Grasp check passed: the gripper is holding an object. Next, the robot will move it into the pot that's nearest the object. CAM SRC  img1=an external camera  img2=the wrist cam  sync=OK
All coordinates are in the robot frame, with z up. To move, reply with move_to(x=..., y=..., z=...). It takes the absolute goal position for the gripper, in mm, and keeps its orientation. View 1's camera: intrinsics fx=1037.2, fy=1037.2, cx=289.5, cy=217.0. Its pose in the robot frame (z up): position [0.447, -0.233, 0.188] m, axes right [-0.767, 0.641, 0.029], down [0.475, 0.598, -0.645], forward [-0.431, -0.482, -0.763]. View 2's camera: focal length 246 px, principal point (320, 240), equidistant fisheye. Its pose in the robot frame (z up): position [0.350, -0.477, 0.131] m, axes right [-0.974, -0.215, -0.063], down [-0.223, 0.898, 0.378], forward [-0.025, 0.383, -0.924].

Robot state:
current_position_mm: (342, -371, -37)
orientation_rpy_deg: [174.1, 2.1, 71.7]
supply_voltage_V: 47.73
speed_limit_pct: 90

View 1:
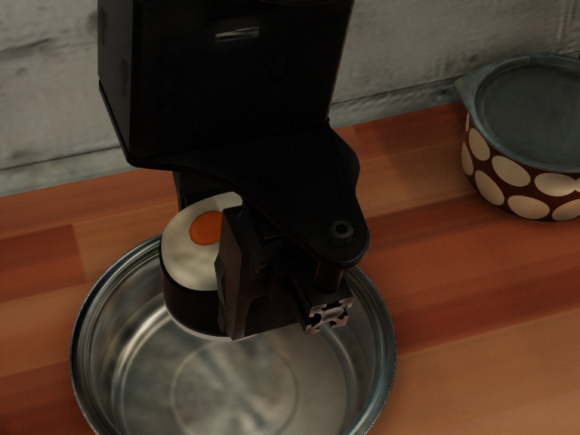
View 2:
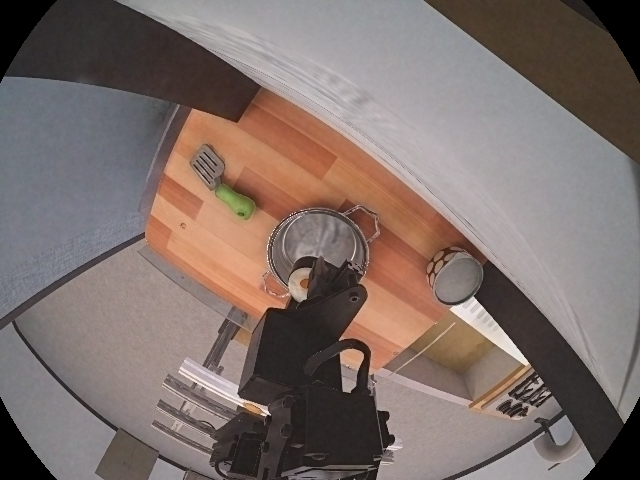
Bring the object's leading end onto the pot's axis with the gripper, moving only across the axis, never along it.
move_to(x=341, y=-371, z=-37)

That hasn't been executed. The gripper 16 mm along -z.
move_to(x=342, y=-371, z=-53)
